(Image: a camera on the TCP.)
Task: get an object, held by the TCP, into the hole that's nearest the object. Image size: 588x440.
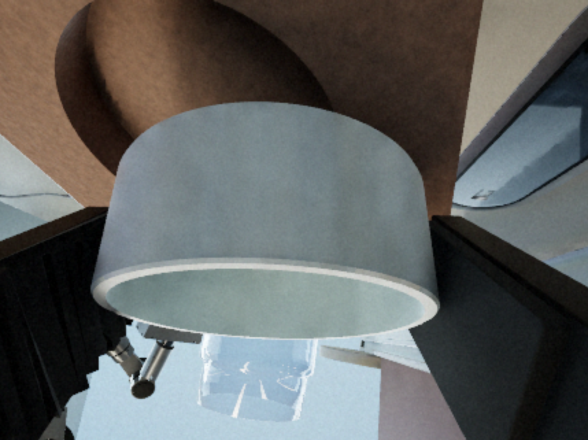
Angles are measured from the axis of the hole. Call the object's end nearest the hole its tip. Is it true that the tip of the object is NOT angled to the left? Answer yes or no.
no
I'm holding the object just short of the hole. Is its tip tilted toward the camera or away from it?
Toward the camera.
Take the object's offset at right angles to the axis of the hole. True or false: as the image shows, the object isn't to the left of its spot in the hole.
True
